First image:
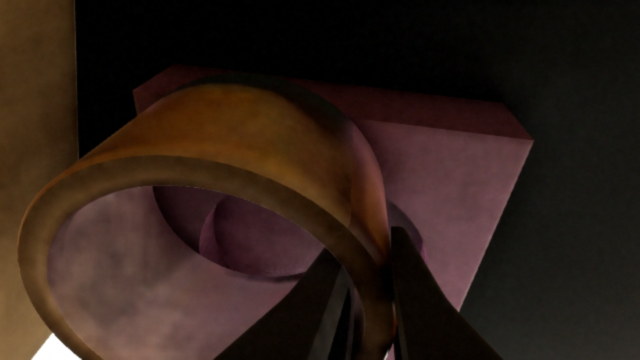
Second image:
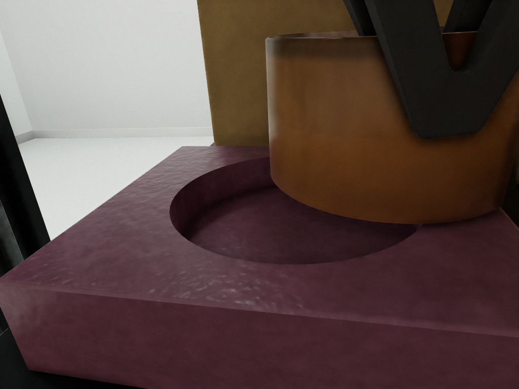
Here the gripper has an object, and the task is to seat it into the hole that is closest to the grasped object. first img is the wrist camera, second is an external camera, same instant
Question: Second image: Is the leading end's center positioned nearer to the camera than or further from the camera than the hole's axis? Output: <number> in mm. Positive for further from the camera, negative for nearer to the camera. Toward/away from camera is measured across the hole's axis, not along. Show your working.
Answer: The second image: leading end at (381, 169), hole at (294, 192)
The first image: leading end at (256, 199), hole at (310, 269)
Let g be the gap along the axis, d the offset away from the second image's camera, and s the offset to the right in the second image
s ≈ 30.4 mm
In the second image it looks 7.7 mm out along the axis: 0.91 g + 0.4 d - 0.05 s = 7.7
In the first image it looks -21.7 mm across the axis (right is positive): -1.0 d - 0.05 s = -21.7
Solving: g = 1.3 mm, d = 20.2 mm
Final answer: 20.2
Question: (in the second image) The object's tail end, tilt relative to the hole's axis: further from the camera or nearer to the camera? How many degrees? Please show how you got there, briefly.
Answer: Leading end at (381, 169)
30 mm back along its center line: (389, 87)
If it were straight, that would be at (387, 87)
The difference has a component of 0.2 px nearer to the camera
At about 0.54 px/mm, that's 0.2 / 0.54 = 0.4 mm
Its tail end leans asin(0.4 / 30) = 1° that way, so its leading end points further from the camera
Final answer: 1° nearer
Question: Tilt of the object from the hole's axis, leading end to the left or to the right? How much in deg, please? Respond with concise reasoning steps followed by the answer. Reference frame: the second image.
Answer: Leading end at (381, 169)
30 mm back along its center line: (389, 87)
If it were straight, that would be at (387, 87)
The difference has a component of 2.0 px to the right
At about 3.08 px/mm, that's 2.0 / 3.08 = 0.6 mm
Its tail end leans asin(0.6 / 30) = 1° that way, so its leading end points to the left
Final answer: 1° left
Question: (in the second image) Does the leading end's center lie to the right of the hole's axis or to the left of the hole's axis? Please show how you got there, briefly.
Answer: Leading end at (381, 169), hole at (294, 192)
Gap along the axis ≈ 1.4 mm
Pushed straight in, it lands at (381, 173)
Its miss has a component of 86.2 px to the right
Scale that way ≈ 2.84 px/mm
Offset = 86.2 / 2.84 = 30.4 mm
Final answer: Right
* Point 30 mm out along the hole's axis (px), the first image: (298, 341)
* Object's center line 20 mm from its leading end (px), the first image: (239, 238)
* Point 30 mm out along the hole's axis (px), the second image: (291, 105)
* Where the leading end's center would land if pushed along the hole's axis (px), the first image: (257, 196)
